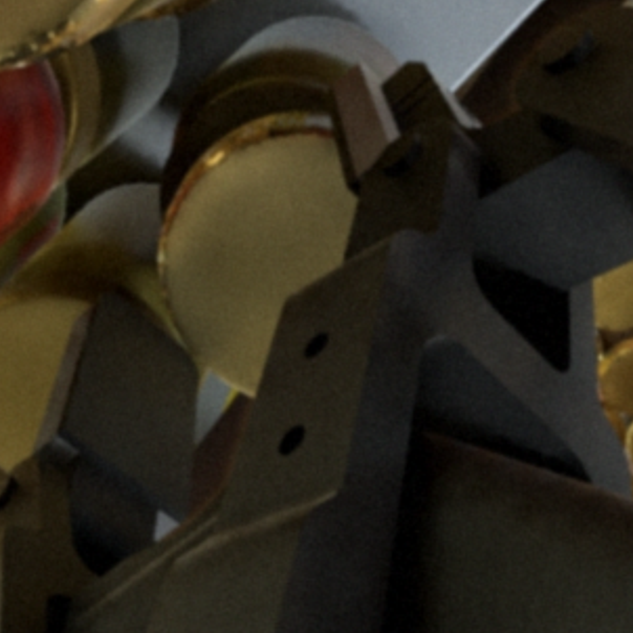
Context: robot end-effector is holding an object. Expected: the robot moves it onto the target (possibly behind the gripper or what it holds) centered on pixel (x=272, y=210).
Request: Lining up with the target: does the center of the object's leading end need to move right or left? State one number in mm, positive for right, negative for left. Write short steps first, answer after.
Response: Leading end at [309, 256], target at [272, 210]
Gap along the axis ≈ 9.7 mm
Pushed straight on, it lands at [315, 236]
Its miss has a component of 49.6 px right
Scale that way ≈ 5.44 px/mm
Offset = 49.6 / 5.44 = 9.1 mm
So: -9.1
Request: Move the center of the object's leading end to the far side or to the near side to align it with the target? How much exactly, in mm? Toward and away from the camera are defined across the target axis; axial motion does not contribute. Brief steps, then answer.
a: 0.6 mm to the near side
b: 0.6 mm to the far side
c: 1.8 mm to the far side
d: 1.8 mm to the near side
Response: Leading end at [309, 256], target at [272, 210]
Gap along the axis ≈ 9.7 mm
Pushed straight on, it lands at [315, 236]
Its miss has a component of 9.3 px to the far side
Scale that way ≈ 5.07 px/mm
Offset = 9.3 / 5.07 = 1.8 mm
So: d
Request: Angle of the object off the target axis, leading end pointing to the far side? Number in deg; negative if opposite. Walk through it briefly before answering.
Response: If it were straight, the object would be seen about 23° from end-on
It's seen about 20° from end-on
Its back end leans 23 - 20 = 3° to the near side, so its leading end points to the far side
So: +3
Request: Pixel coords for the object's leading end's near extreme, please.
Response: [363, 120]
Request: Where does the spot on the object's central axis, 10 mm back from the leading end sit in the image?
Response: [303, 276]
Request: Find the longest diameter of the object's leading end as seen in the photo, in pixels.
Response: 293
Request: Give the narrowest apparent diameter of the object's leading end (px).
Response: 275
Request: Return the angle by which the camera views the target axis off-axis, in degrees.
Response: 21
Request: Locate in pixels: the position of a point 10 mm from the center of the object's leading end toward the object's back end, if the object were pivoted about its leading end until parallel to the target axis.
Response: [302, 279]
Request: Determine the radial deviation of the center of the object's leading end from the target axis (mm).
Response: 9.3
